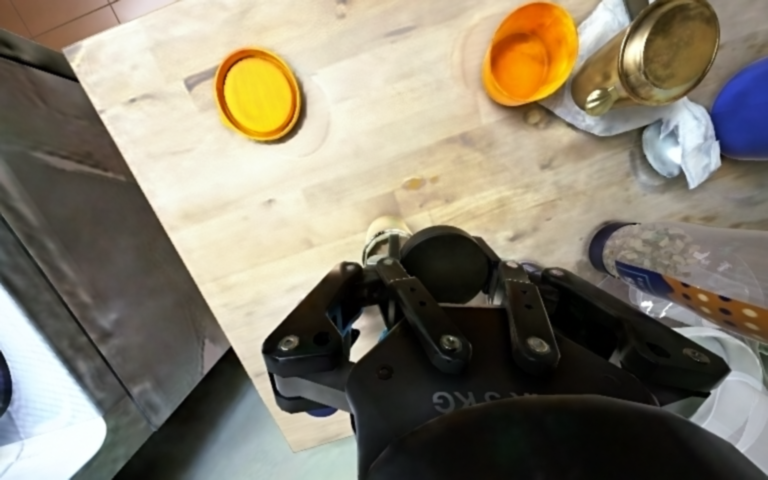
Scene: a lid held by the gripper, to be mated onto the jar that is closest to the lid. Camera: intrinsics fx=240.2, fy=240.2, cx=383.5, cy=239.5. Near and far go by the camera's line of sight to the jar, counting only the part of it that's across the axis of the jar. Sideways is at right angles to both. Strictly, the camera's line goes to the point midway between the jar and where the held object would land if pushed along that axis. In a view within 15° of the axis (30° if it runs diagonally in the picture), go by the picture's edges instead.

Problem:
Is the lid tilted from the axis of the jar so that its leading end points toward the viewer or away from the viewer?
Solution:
Toward
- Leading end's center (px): [438, 263]
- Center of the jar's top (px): [393, 264]
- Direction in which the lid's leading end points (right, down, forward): [0.04, -0.38, 0.92]
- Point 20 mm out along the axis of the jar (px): [395, 274]
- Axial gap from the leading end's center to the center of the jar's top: 29.2 mm
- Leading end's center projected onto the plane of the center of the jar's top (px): [429, 250]
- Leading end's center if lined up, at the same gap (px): [396, 279]
